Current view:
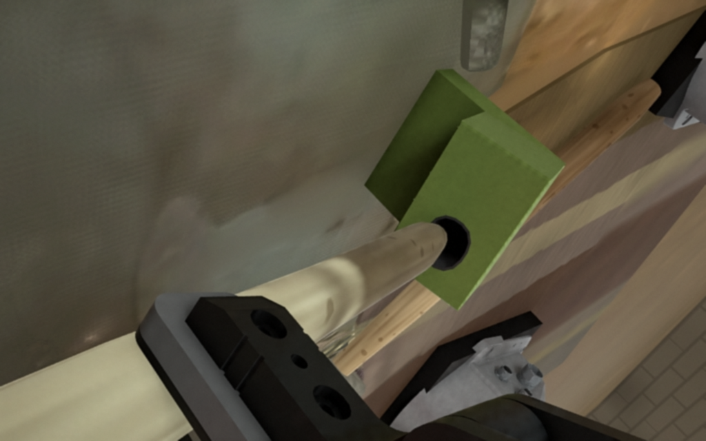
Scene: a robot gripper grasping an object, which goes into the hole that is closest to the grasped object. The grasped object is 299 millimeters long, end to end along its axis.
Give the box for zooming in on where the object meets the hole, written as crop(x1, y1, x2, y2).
crop(340, 160, 530, 350)
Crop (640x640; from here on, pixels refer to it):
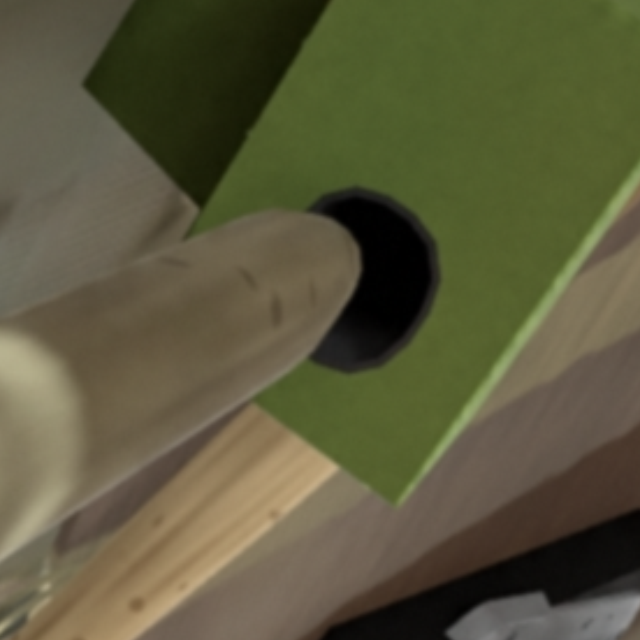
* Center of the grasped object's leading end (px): [305, 272]
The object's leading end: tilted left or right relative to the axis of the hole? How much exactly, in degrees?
Left, 4 degrees
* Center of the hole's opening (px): [352, 281]
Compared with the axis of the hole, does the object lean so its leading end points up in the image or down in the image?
Down
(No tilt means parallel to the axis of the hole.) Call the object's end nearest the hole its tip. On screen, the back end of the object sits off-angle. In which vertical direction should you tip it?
Down
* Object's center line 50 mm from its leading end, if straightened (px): [153, 395]
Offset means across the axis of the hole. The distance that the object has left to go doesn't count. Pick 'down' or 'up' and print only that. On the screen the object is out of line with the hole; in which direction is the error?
up
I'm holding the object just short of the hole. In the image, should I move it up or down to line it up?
down
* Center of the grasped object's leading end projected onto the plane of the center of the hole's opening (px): [315, 265]
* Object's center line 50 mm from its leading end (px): [189, 337]
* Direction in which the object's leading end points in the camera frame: [0.36, -0.11, 0.93]
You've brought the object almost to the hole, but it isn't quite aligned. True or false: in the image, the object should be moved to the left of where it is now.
False
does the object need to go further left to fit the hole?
no
